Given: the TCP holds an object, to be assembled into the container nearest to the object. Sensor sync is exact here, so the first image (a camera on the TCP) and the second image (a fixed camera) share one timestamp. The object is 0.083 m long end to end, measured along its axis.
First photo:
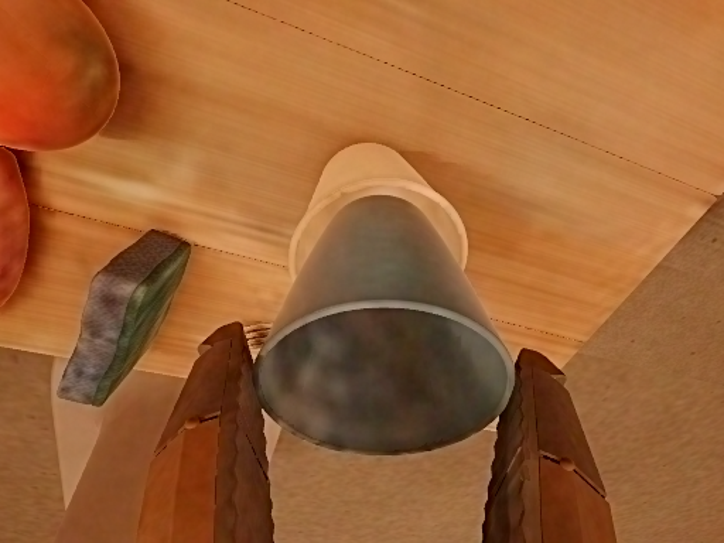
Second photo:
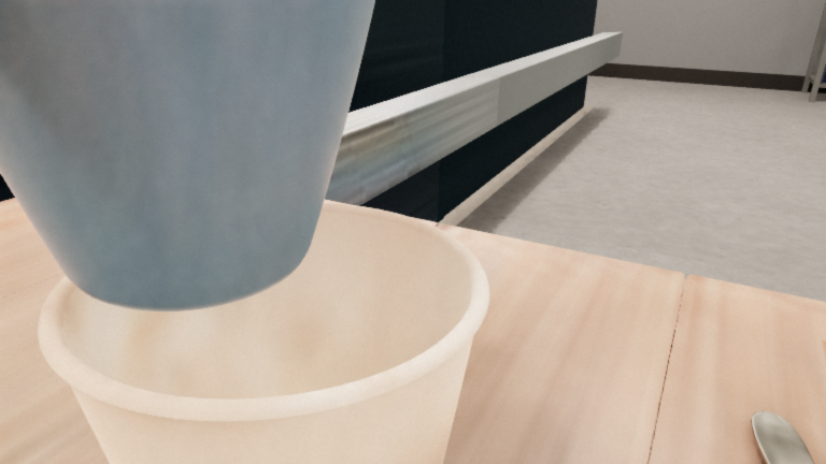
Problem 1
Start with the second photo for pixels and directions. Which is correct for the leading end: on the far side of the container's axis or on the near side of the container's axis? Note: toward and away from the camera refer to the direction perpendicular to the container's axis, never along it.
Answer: far side

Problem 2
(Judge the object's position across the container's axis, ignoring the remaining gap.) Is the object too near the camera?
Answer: No

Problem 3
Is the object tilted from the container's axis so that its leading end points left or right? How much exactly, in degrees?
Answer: left, 2 degrees

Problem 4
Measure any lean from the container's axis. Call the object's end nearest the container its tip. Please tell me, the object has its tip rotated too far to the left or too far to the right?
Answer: Too far to the left.

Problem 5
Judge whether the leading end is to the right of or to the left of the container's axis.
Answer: left

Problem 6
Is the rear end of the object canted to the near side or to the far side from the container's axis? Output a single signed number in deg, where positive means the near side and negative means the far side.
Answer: +7
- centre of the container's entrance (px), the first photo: (379,265)
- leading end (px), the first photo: (379,238)
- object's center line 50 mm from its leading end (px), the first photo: (380,318)
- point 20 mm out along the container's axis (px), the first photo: (383,290)
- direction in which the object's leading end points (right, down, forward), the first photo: [0.02, -0.65, 0.76]
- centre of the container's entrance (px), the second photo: (278,271)
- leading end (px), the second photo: (194,248)
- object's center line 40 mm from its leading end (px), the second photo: (172,58)
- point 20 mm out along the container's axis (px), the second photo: (271,182)
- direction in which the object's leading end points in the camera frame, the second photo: [-0.08, 0.87, 0.48]
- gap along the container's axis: 4 mm
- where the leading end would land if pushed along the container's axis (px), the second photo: (197,266)
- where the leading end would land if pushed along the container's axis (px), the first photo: (378,233)

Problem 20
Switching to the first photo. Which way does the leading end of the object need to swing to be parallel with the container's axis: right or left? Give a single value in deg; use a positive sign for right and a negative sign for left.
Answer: -6

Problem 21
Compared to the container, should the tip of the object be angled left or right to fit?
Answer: Left.
